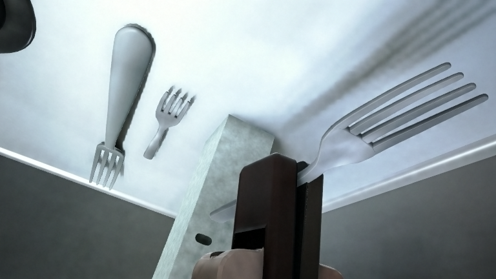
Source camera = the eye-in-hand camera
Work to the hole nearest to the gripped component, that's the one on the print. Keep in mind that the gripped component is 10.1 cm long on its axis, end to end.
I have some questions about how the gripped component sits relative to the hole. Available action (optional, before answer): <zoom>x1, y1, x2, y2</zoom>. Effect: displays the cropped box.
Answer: <zoom>160, 179, 260, 279</zoom>
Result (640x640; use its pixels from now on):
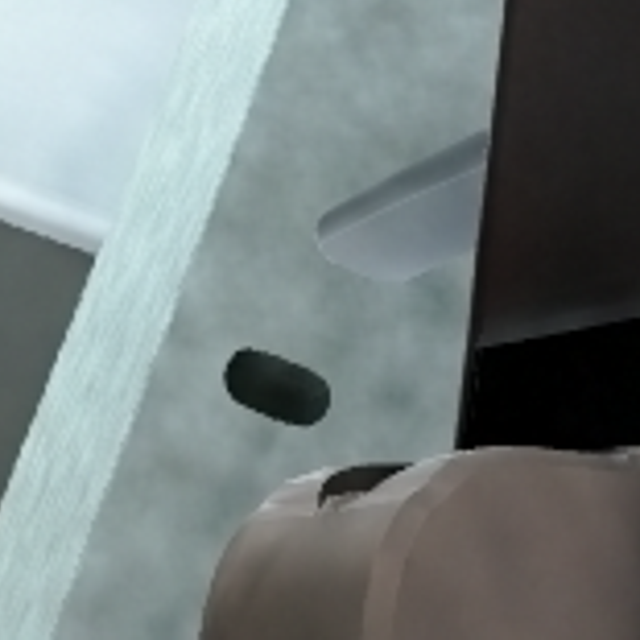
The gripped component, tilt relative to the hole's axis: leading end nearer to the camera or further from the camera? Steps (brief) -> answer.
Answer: If it were straight, the gripped component would be seen about 22° from end-on
It's seen about 31° from end-on
Its rear end leans 31 - 22 = 9° further from the camera, so its leading end points nearer to the camera
Answer: nearer
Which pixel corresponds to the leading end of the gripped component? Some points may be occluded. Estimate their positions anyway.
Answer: (351, 254)
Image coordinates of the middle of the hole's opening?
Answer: (277, 388)
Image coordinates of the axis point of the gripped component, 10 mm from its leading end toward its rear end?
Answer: (430, 213)
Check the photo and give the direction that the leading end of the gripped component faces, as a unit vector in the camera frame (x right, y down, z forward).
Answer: [-0.53, 0.40, 0.74]
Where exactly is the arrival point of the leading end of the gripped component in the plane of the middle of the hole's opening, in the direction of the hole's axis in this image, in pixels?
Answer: (244, 313)
